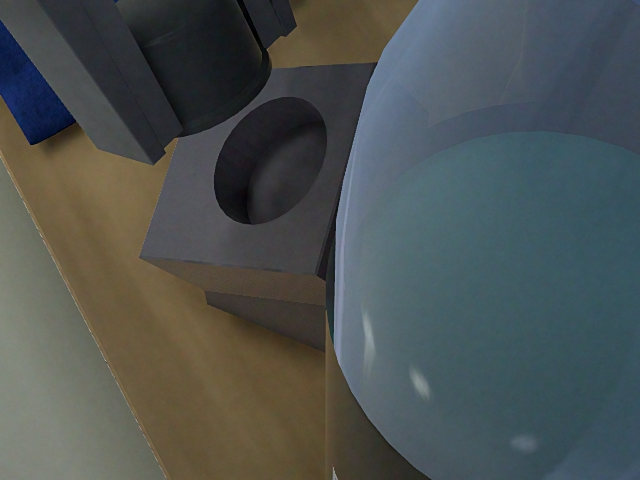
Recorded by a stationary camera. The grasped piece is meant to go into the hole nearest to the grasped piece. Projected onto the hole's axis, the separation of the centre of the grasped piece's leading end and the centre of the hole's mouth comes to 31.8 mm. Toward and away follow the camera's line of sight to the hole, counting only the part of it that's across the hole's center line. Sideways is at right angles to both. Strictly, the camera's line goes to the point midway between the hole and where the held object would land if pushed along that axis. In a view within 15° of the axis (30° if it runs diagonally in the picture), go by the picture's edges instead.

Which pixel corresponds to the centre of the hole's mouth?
(268, 159)
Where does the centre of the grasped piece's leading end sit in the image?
(203, 89)
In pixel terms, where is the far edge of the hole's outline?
(230, 131)
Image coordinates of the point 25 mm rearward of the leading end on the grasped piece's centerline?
(159, 7)
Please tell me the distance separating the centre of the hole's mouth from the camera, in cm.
28.3 cm
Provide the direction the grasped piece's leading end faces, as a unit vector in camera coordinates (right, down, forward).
[0.36, 0.69, 0.63]
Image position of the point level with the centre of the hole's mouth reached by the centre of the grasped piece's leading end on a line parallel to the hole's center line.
(276, 142)
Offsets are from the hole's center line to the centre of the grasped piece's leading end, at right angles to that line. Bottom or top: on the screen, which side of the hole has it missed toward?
top
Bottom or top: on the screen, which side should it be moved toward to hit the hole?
bottom
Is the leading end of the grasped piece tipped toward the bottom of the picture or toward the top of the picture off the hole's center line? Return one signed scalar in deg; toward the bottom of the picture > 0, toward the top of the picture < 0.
+22
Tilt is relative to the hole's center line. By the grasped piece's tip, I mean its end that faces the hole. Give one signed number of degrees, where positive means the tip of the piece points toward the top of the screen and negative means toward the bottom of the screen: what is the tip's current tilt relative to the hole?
-22
